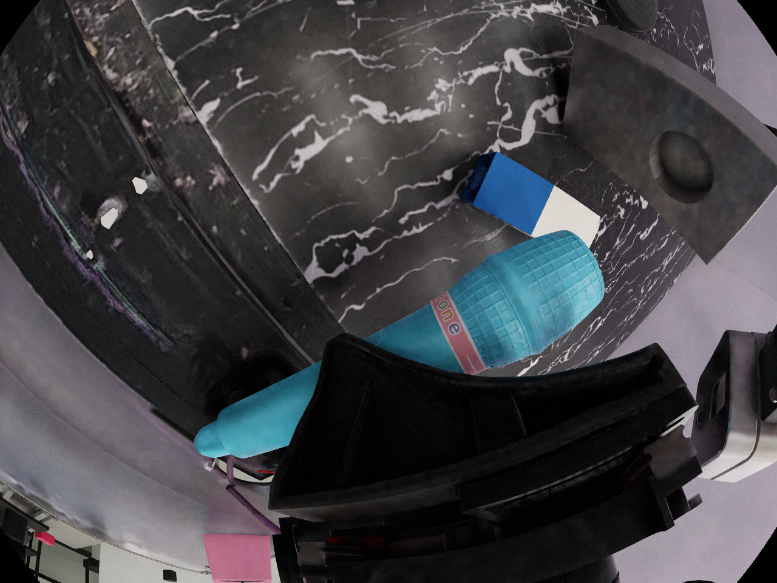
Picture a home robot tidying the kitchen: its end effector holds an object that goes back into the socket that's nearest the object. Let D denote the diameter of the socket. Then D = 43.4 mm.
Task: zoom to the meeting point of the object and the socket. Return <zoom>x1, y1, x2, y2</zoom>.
<zoom>297, 10, 777, 490</zoom>
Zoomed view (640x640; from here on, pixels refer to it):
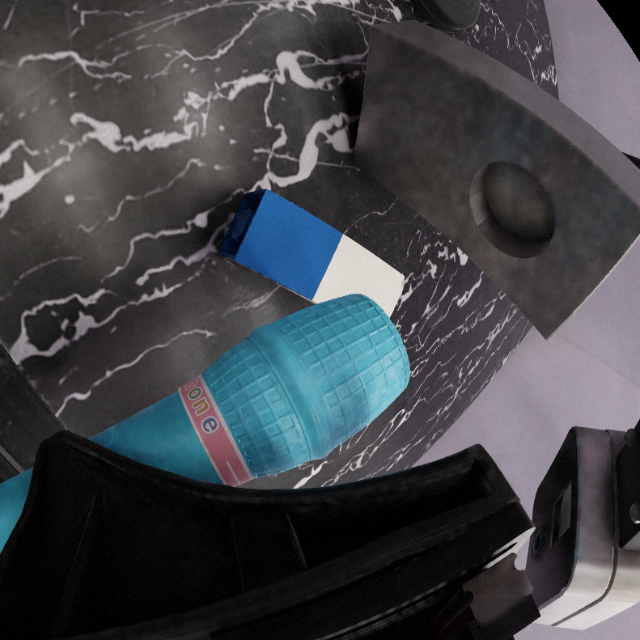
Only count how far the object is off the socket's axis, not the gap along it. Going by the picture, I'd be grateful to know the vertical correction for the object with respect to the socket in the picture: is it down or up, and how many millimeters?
Up, 3 mm
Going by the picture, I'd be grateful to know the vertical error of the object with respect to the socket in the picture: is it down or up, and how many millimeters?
Down, 3 mm
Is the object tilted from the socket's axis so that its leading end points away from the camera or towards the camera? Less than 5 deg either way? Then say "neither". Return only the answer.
towards
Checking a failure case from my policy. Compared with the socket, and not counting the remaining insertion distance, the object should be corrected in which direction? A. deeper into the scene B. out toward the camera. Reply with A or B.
B
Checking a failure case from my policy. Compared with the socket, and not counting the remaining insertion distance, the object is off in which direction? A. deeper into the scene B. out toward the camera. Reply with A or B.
A
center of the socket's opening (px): (510, 210)
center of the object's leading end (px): (381, 339)
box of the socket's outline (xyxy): [469, 160, 554, 258]
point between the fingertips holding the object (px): (109, 459)
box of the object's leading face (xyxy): [352, 291, 413, 386]
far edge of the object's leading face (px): (368, 351)
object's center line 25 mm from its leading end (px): (321, 375)
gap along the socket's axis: 93 mm
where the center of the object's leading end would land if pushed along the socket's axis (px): (497, 234)
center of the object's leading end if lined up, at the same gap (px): (396, 314)
